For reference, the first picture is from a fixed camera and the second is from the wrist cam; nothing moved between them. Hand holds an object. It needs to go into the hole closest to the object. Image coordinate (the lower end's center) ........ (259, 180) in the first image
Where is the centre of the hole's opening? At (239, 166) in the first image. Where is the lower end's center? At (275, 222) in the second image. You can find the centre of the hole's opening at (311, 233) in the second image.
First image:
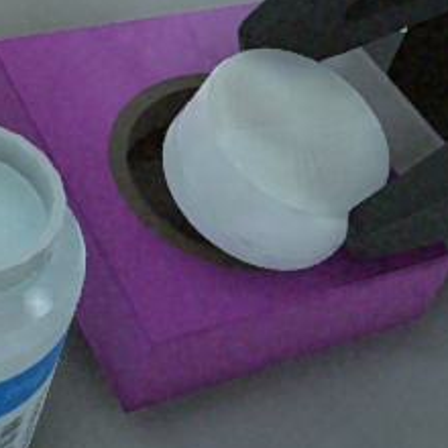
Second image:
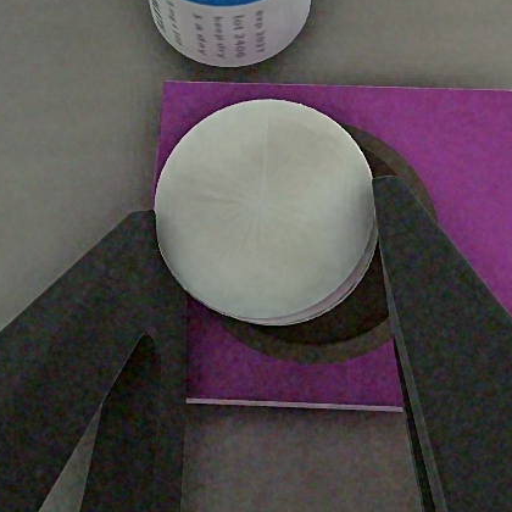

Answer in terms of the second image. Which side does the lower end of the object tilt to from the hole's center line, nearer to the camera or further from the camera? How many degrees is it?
further, 9°

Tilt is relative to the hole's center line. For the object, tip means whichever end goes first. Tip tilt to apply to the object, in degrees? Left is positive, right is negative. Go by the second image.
+8°
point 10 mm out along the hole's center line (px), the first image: (260, 116)
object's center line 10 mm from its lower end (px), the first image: (294, 137)
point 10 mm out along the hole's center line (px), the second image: (316, 210)
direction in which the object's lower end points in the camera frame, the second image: [0.17, 0.19, 0.97]
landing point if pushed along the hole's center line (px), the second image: (275, 228)
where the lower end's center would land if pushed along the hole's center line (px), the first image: (253, 195)
